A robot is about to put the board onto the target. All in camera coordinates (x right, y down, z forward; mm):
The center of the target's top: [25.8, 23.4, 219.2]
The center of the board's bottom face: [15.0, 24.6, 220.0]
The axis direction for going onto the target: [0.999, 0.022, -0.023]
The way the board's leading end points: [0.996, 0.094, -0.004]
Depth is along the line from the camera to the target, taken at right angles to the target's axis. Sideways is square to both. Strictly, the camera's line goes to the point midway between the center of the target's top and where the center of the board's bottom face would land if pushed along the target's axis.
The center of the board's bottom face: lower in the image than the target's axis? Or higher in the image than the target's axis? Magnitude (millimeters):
Lower, 1.4 mm
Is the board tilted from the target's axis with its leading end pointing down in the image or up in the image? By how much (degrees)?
Down, 4°
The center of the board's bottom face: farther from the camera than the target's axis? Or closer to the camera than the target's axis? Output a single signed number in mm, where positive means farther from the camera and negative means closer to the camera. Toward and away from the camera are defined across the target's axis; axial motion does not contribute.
+0.7
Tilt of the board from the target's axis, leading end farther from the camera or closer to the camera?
Farther
